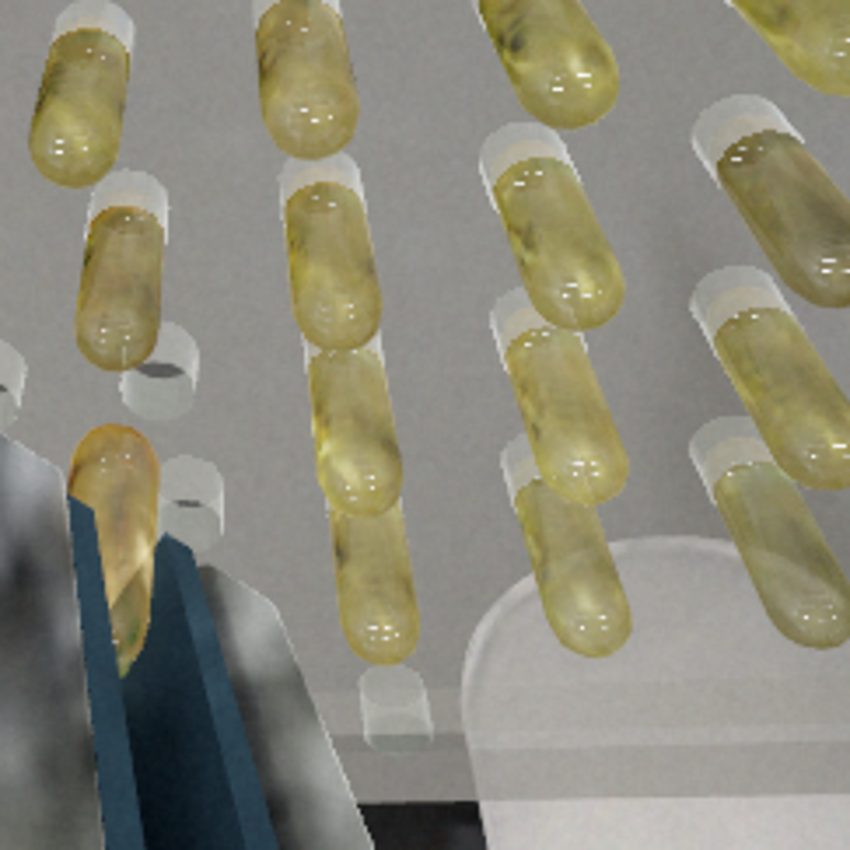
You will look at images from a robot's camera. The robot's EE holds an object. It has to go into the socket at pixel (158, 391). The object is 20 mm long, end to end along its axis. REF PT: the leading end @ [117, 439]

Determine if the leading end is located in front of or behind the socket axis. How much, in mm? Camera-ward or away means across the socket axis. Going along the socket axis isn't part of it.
in front, 10.0 mm
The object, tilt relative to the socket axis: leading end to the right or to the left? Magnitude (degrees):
0°
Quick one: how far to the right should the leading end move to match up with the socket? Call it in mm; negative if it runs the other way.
2.8
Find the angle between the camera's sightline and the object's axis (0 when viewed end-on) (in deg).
40°
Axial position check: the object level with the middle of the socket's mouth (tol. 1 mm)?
no
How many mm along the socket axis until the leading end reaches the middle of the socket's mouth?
17.2 mm
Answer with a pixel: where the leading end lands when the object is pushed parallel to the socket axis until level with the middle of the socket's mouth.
[131, 291]
